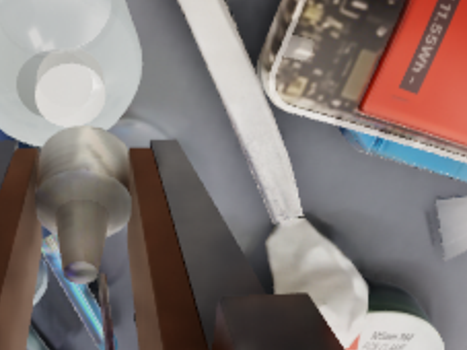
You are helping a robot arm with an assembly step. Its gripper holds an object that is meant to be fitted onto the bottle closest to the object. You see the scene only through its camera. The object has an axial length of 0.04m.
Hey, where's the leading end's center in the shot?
(84, 162)
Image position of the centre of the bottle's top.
(70, 96)
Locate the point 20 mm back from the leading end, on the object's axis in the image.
(80, 274)
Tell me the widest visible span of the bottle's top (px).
71
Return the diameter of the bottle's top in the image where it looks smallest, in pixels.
64
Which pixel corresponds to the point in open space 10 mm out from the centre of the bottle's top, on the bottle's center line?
(73, 130)
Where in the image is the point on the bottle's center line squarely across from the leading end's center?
(71, 104)
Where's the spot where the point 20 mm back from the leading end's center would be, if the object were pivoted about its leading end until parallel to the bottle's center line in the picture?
(93, 254)
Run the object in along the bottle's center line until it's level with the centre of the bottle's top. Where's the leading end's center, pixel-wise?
(84, 152)
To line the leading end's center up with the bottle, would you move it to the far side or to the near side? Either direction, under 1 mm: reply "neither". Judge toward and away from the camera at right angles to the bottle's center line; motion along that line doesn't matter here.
near side
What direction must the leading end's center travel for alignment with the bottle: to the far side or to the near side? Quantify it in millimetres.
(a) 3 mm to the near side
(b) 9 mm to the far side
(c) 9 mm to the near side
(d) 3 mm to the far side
c
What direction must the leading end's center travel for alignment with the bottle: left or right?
left
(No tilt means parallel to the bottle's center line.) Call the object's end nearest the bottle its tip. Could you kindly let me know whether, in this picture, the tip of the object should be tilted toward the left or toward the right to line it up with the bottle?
The tip should be tilted toward the left.
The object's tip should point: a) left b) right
a
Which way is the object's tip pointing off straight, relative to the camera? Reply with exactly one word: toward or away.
toward
